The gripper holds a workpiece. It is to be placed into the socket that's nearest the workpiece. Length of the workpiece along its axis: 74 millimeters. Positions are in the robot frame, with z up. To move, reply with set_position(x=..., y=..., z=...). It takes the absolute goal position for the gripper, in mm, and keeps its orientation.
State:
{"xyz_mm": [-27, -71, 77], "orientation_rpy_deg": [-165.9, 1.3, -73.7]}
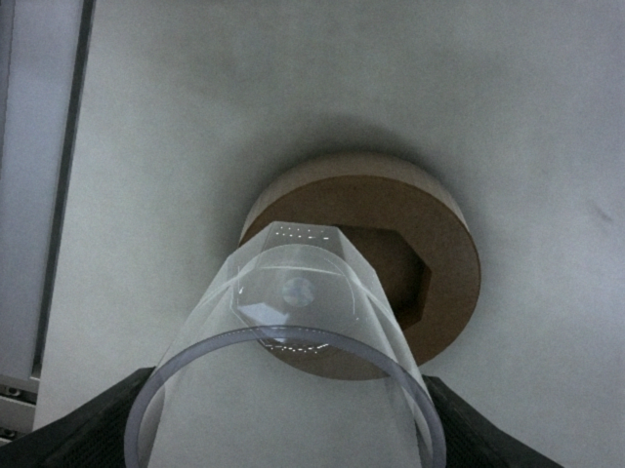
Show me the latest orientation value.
[-165.9, 1.3, -73.7]
